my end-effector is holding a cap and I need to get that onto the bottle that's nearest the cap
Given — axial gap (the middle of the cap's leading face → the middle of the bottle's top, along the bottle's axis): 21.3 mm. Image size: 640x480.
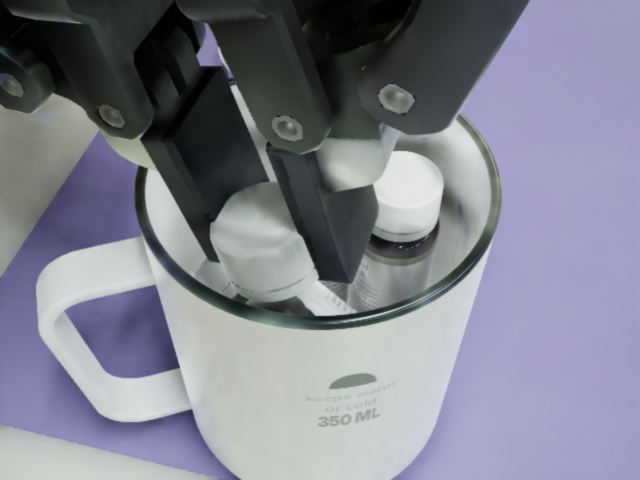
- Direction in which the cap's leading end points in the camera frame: [0.22, 0.67, 0.71]
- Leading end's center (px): [278, 261]
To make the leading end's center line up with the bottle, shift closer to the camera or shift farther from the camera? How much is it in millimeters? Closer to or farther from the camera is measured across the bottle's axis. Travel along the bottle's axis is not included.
0.4 mm farther
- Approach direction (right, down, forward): [-0.01, 0.64, 0.77]
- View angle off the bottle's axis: 34°
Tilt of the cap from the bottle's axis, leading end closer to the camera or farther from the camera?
Closer
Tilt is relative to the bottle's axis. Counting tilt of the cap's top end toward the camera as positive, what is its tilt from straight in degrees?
-5°
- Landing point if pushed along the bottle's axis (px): [281, 318]
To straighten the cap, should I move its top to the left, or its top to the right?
Top to the right
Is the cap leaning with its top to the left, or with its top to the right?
Top to the left
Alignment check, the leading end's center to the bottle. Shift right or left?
Left
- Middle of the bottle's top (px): [273, 318]
